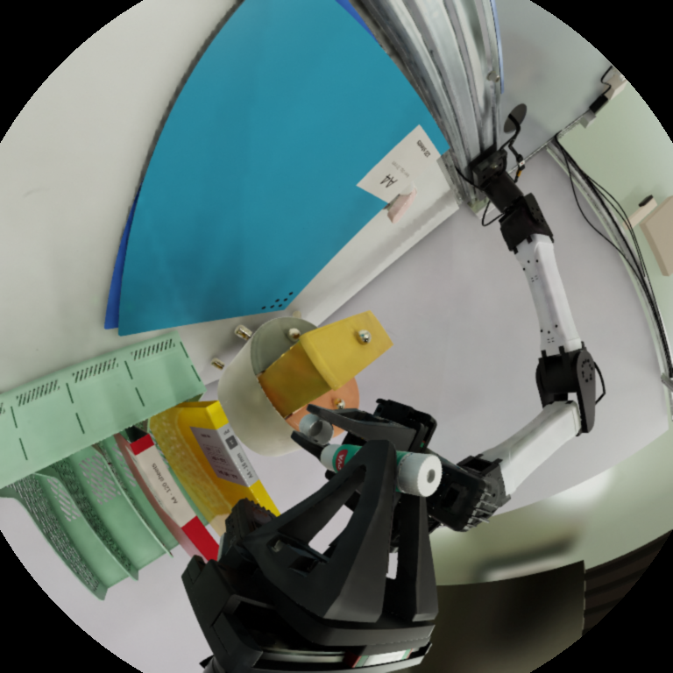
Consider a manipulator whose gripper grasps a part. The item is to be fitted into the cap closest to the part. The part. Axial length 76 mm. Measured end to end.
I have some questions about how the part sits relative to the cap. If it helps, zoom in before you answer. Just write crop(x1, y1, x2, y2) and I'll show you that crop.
crop(280, 400, 380, 500)
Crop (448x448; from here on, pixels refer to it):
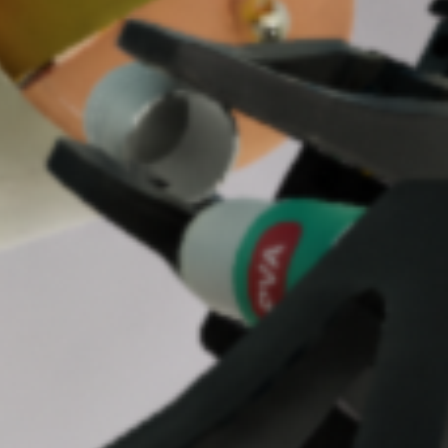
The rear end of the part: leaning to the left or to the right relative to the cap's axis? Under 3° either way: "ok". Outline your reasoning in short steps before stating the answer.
Leading end at (223, 252)
10 mm back along its center line: (265, 263)
If it were straight, that would be at (254, 277)
The difference has a component of 12.7 px to the right
At about 6.85 px/mm, that's 12.7 / 6.85 = 1.9 mm
Its rear end leans asin(1.9 / 10) = 11° that way, so its leading end points to the left
=> right
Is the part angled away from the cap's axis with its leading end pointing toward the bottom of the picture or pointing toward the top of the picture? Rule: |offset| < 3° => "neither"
down
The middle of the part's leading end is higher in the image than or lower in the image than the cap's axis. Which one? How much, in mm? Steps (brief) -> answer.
Leading end at (223, 252), cap at (182, 148)
Gap along the axis ≈ 18.5 mm
Pushed straight in, it lands at (174, 211)
Its miss has a component of 61.8 px toward the bottom of the picture
Scale that way ≈ 5.95 px/mm
Offset = 61.8 / 5.95 = 10.4 mm
=> 10.4 mm lower
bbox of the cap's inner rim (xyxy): [127, 93, 235, 201]
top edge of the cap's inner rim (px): (181, 93)
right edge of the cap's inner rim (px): (235, 141)
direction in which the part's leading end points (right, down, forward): [-0.58, 0.22, 0.78]
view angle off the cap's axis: 28°
